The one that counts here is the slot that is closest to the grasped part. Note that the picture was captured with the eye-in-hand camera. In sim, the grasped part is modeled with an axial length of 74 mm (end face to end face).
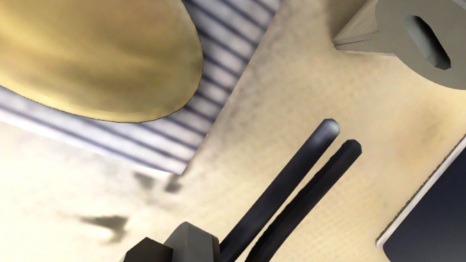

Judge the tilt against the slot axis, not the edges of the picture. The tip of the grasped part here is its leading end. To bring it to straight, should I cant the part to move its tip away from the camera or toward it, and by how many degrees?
Tip toward the camera, 4°
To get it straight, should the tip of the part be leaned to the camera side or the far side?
Lean it 4° to the camera side.
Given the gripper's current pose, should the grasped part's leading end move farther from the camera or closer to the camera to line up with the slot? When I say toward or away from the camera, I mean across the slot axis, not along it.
closer
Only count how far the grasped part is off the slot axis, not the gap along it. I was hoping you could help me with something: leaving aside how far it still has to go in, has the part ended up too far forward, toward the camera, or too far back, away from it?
back
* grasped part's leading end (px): (347, 132)
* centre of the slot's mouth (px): (427, 43)
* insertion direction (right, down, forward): [0.67, -0.74, -0.05]
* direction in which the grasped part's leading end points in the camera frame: [0.66, -0.75, 0.02]
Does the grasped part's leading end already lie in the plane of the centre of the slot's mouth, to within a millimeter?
no
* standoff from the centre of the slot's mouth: 23.1 mm
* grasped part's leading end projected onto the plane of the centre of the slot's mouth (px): (423, 48)
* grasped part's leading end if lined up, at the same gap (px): (348, 130)
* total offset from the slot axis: 2.3 mm
